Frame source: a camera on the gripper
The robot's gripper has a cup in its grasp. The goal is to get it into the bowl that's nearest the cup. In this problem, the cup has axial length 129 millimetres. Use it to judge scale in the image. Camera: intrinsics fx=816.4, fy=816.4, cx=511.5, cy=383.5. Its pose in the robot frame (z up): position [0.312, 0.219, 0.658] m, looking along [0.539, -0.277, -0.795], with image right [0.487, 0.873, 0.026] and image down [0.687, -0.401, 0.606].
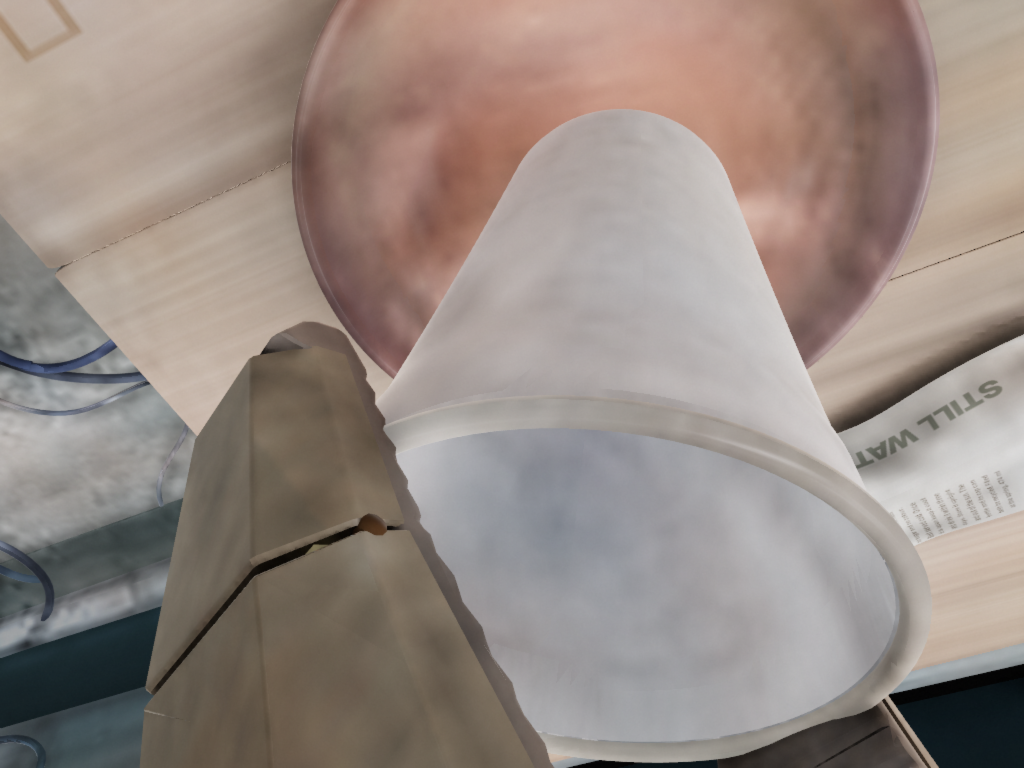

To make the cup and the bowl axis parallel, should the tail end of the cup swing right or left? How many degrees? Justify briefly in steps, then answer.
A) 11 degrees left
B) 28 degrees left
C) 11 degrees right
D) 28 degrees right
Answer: Leading end at [618, 211]
50 mm back along its center line: [609, 327]
If it were straight, that would be at [646, 307]
The difference has a component of 41.9 px left
At about 4.36 px/mm, that's 41.9 / 4.36 = 9.6 mm
Its tail end leans asin(9.6 / 50) = 11° that way, so its leading end points right
So: C
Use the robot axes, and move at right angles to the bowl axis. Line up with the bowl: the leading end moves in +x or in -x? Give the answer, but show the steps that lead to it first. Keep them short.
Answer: Move right ≈ -1.5 mm, along [0.18, 0.98, 0.00]
Move away from the camera ≈ 18.7 mm, along [0.98, -0.18, 0.00]
x: -1.5 × 0.18 + 18.7 × 0.98 = 18.1 mm
So: +x
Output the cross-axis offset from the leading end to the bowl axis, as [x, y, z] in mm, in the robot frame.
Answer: [18.1, -4.7, 0.0]
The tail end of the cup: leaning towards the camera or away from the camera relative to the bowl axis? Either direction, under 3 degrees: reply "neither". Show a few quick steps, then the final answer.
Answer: Leading end at [618, 211]
50 mm back along its center line: [609, 327]
If it were straight, that would be at [646, 307]
The difference has a component of 11.6 px away from the camera
At about 3.58 px/mm, that's 11.6 / 3.58 = 3.2 mm
Its tail end leans asin(3.2 / 50) = 4° that way, so its leading end points towards the camera
So: away
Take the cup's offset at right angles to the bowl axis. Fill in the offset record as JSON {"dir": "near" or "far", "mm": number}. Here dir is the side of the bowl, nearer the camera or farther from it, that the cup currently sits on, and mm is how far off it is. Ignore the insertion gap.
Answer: {"dir": "near", "mm": 18.7}
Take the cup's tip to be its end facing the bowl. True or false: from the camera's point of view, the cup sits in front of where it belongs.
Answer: True
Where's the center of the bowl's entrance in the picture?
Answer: [612, 210]
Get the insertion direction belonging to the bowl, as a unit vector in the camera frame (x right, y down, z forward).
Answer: [-0.03, -0.61, 0.80]
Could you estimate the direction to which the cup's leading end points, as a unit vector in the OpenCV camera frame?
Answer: [0.14, -0.69, 0.71]
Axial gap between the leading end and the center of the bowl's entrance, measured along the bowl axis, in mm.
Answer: 38.8 mm
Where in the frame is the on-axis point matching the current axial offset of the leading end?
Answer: [629, 268]
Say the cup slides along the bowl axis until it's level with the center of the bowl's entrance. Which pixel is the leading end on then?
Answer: [602, 157]
